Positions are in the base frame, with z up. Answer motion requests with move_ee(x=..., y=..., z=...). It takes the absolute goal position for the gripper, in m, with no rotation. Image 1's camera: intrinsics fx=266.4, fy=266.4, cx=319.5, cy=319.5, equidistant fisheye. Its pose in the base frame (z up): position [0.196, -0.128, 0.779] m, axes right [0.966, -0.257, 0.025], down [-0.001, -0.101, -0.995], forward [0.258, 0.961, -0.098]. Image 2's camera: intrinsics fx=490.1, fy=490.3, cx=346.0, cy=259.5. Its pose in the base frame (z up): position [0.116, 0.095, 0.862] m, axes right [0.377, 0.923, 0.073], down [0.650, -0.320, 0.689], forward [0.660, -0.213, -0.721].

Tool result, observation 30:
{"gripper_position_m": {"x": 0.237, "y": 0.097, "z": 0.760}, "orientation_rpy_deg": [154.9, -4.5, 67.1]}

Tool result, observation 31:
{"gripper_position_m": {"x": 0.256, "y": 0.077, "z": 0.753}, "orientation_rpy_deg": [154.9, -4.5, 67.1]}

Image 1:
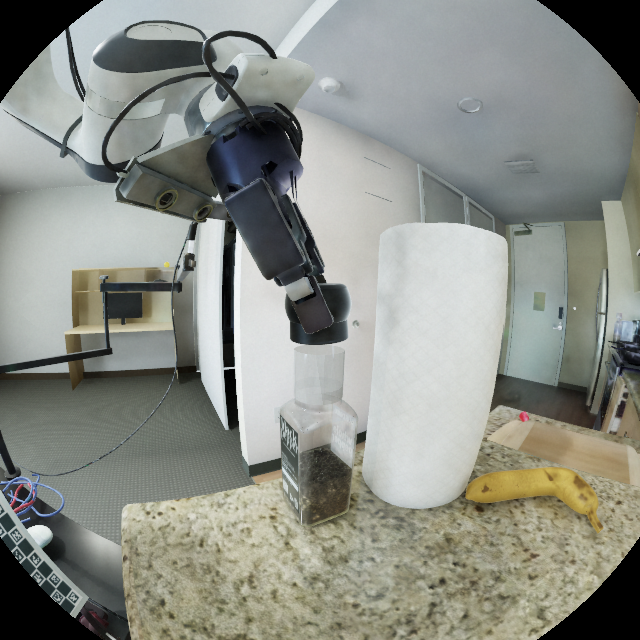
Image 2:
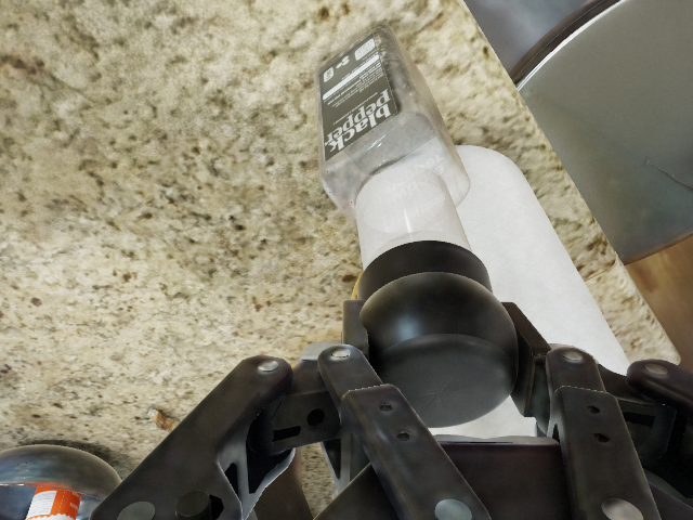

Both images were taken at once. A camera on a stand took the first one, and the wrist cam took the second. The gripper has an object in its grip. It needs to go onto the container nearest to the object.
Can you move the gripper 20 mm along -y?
move_ee(x=0.256, y=0.057, z=0.753)
